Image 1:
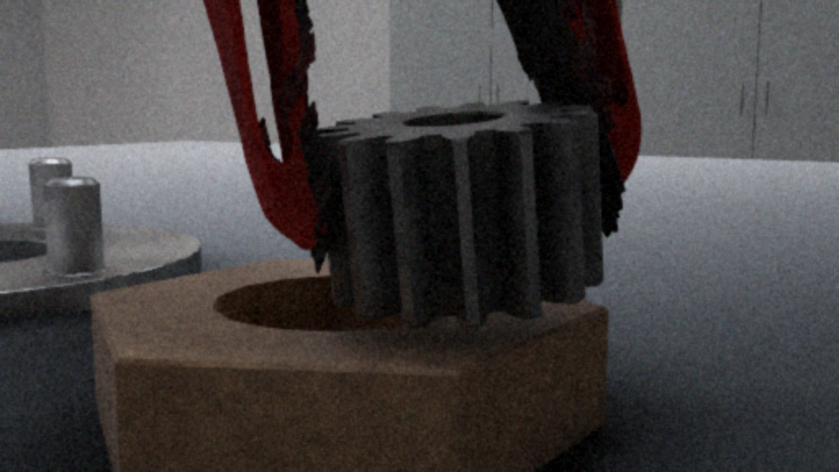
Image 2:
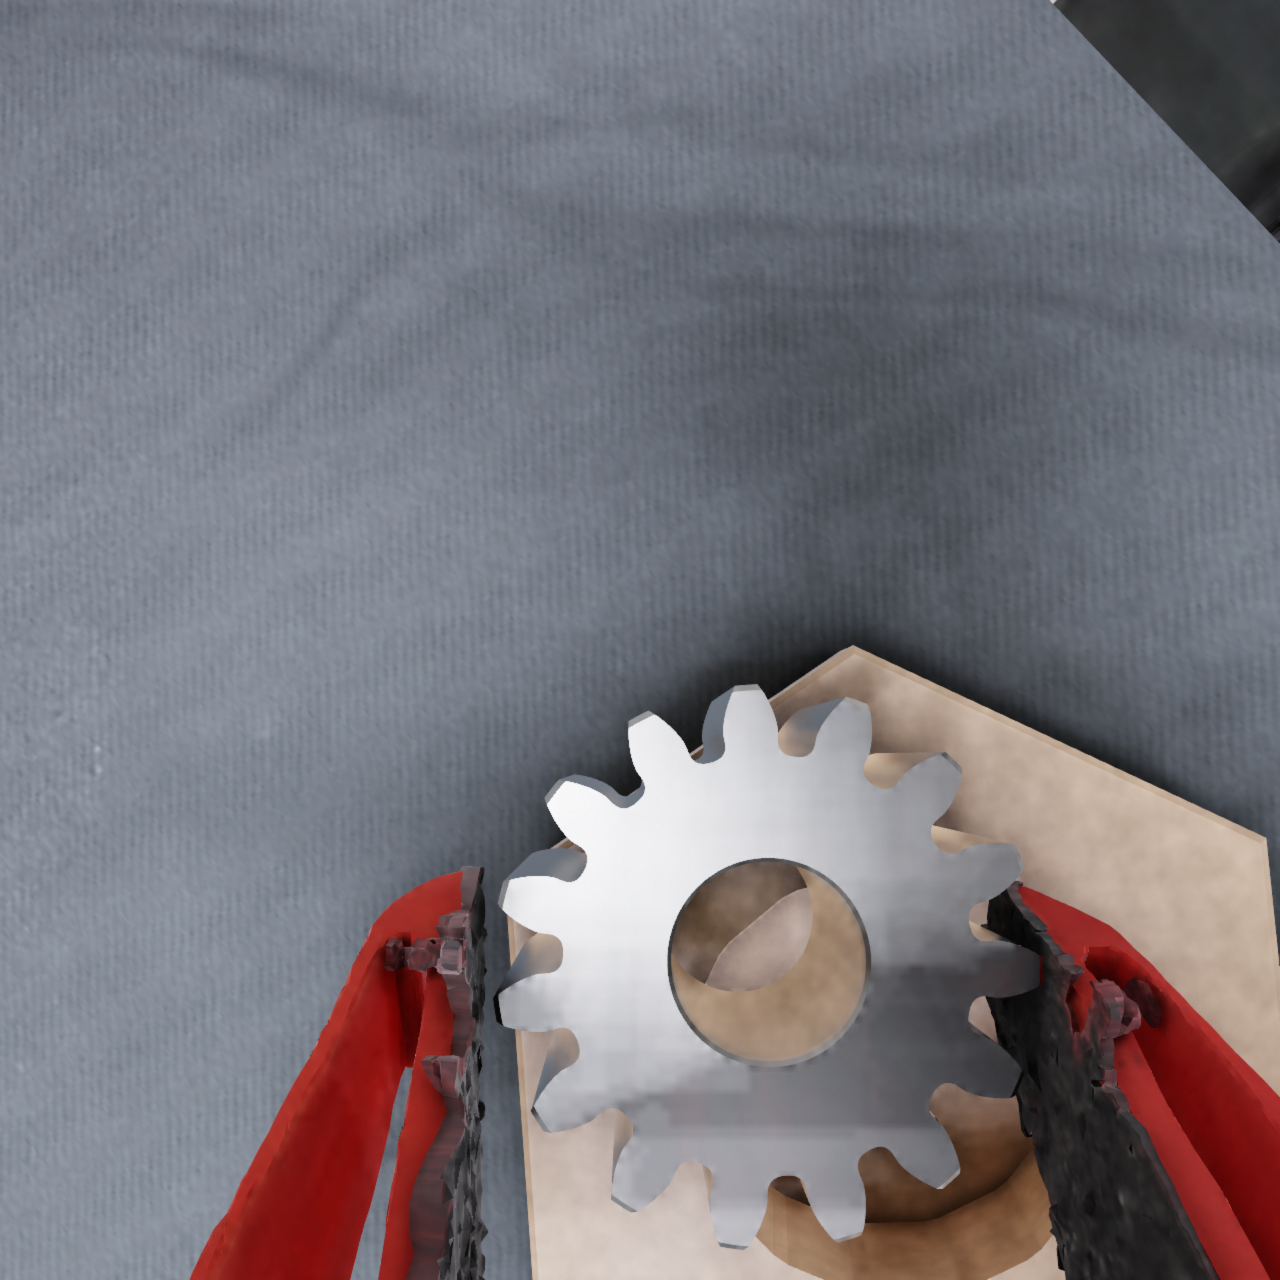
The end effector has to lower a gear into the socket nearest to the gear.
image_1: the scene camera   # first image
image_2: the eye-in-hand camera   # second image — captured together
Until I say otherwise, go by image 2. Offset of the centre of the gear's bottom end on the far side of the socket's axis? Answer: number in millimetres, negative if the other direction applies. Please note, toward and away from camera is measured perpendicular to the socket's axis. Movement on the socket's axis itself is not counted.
-20
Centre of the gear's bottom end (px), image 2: [736, 913]
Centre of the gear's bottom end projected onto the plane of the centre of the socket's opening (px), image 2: [737, 902]
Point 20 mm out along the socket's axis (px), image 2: [919, 1168]
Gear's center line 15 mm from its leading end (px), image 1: [459, 188]
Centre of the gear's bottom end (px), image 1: [466, 281]

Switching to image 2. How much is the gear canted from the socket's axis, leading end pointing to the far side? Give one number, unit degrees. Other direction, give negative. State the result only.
3

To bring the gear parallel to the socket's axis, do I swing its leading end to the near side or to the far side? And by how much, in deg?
3° to the near side
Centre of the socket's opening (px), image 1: [341, 299]
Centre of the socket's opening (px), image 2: [891, 1083]
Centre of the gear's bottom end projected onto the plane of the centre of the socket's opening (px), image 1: [465, 316]
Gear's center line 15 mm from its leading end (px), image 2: [753, 938]

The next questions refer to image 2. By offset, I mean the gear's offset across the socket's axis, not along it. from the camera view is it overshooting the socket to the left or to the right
to the left

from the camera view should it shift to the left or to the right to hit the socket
to the right

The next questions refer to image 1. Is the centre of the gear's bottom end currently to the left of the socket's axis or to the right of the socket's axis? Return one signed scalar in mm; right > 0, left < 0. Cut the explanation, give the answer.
20

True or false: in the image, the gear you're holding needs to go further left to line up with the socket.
True
